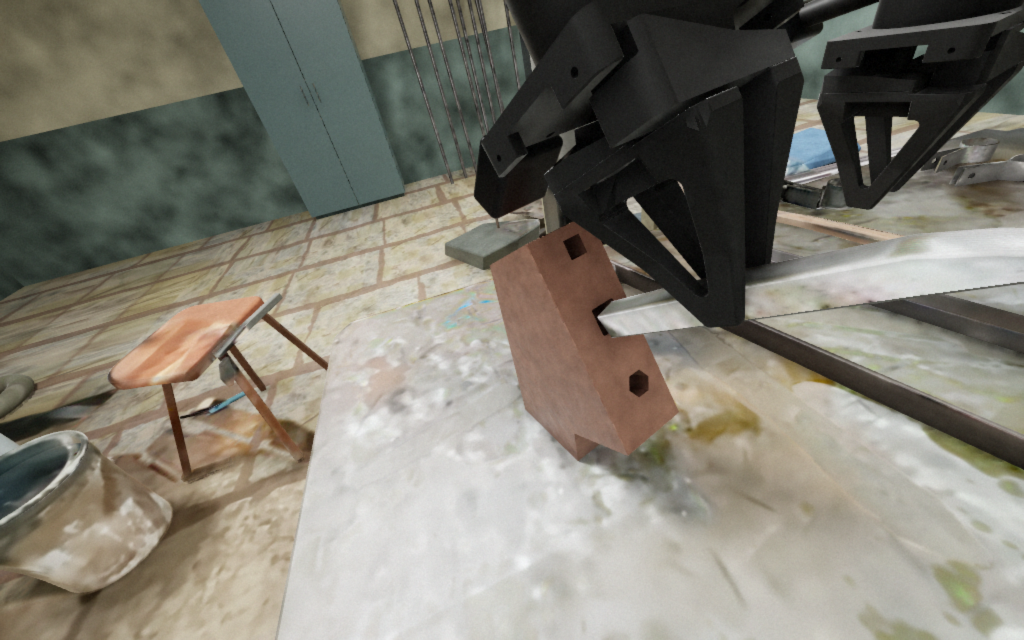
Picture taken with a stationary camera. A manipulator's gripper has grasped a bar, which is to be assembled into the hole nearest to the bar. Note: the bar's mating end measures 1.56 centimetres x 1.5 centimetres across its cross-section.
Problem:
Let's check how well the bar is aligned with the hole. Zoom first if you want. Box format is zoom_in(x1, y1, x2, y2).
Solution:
zoom_in(570, 260, 710, 400)
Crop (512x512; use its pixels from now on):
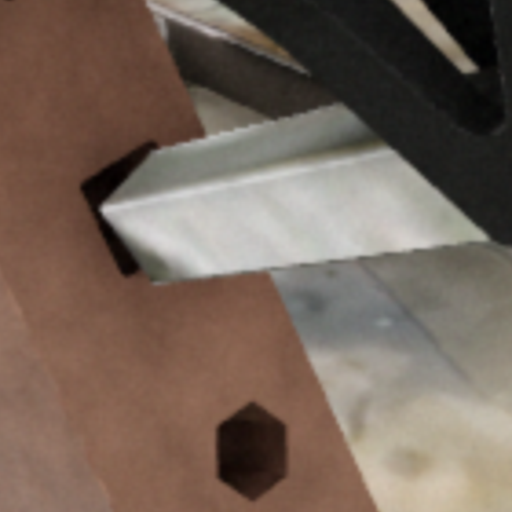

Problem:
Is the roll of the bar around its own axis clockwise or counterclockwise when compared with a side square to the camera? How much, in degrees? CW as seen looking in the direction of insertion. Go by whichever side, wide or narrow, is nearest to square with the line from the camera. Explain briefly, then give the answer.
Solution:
Across its leading end, its midline runs from [123, 178] to [178, 257]
Square to the camera, that would run from [141, 168] to [160, 268]
So it's rolled about 30° counterclockwise
Final answer: counterclockwise, 30°

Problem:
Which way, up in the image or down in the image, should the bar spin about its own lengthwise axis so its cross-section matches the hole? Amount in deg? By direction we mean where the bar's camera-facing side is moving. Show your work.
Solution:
Across its leading end, its midline runs from [123, 178] to [178, 257]
Matched to the hole, that would run from [129, 173] to [172, 262]
So it's rolled about 11° down in the image
Final answer: up, 11°

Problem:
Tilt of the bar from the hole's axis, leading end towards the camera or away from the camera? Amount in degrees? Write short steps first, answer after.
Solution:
If it were straight, the bar would be seen about 37° from end-on
It's seen about 41° from end-on
Its rear end leans 41 - 37 = 4° away from the camera, so its leading end points towards the camera
Final answer: towards, 4°

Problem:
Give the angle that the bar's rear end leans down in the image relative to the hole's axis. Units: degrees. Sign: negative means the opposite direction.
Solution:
-3

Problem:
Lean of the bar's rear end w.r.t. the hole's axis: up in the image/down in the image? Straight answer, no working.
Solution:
up
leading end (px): [150, 218]
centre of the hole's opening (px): [139, 208]
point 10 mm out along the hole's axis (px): [180, 204]
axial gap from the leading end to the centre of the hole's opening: 3.5 mm
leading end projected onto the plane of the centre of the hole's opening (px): [136, 219]
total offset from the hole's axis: 1.8 mm
